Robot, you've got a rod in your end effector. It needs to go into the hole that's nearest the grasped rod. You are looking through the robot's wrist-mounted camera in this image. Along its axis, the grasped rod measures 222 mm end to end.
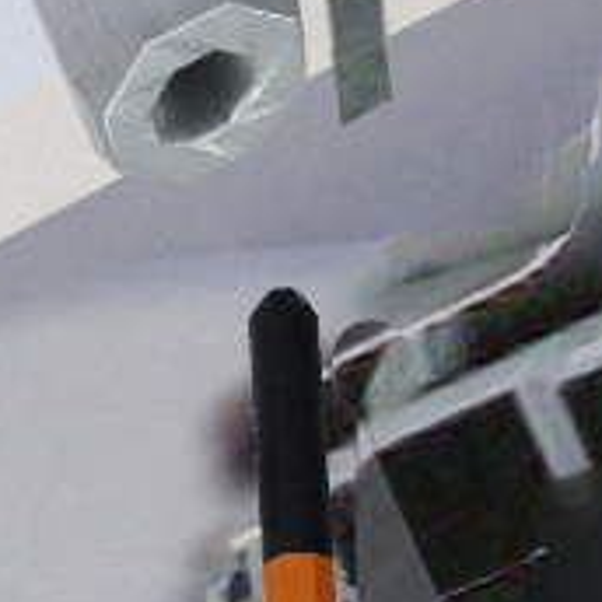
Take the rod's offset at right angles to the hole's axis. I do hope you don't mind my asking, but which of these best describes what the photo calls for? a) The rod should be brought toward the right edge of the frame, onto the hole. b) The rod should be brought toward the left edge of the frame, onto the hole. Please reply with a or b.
a
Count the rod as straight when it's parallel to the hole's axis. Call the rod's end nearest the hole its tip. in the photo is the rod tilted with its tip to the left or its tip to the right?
right
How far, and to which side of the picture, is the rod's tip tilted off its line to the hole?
19° to the right
